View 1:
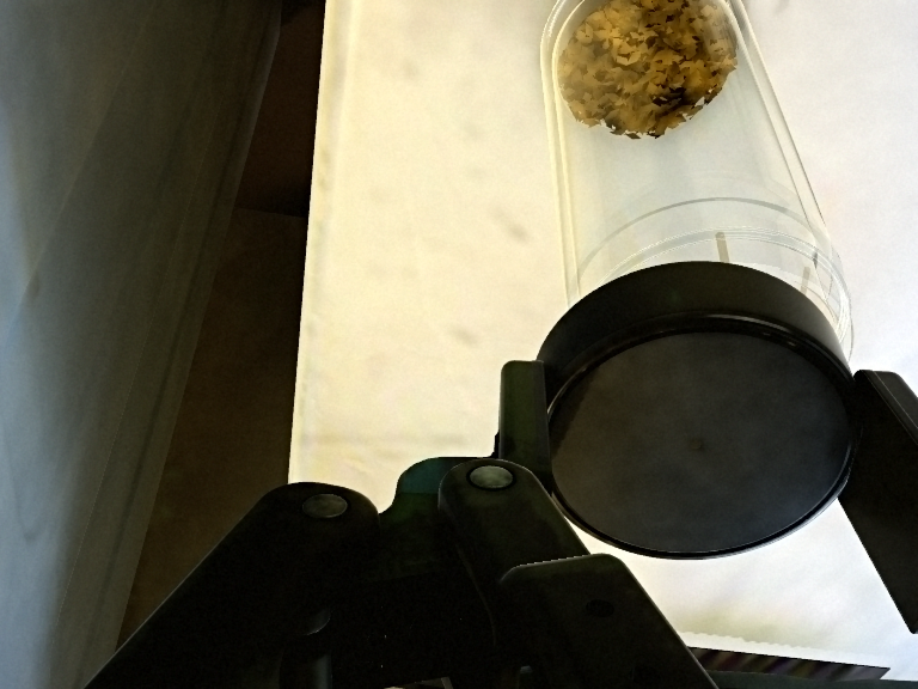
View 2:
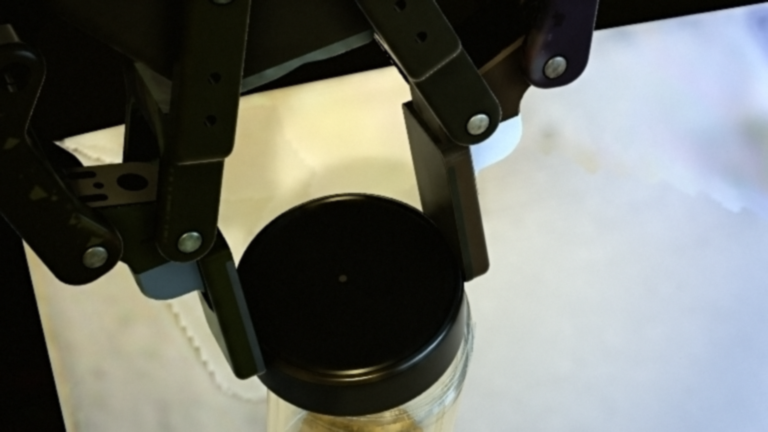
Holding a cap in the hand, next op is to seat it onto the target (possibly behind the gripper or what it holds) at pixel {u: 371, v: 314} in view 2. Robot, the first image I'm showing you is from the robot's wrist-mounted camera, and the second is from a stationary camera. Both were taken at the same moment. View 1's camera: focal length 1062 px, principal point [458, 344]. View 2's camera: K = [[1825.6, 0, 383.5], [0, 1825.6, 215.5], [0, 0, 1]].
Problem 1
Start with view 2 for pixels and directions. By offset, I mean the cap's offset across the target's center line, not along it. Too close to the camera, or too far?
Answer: Too close.
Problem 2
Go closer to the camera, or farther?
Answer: Farther.
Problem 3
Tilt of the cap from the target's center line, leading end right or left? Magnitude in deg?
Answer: right, 6°
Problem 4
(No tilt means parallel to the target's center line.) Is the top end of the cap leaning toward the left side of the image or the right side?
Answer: Left side
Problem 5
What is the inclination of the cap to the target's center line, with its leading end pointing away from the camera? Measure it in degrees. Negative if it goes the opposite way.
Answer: -7
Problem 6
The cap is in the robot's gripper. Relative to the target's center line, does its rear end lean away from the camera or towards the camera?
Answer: away
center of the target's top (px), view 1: [715, 364]
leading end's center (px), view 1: [684, 391]
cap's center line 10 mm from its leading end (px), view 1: [692, 431]
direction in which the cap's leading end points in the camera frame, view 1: [0.05, -0.59, 0.81]
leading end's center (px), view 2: [352, 319]
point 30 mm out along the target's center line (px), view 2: [374, 252]
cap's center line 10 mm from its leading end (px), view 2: [348, 294]
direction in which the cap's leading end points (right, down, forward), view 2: [0.07, 0.59, 0.81]
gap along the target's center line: 4.7 mm
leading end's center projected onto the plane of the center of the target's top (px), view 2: [352, 328]
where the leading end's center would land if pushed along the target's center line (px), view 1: [681, 370]
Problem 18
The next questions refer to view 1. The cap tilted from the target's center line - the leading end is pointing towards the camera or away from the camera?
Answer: away
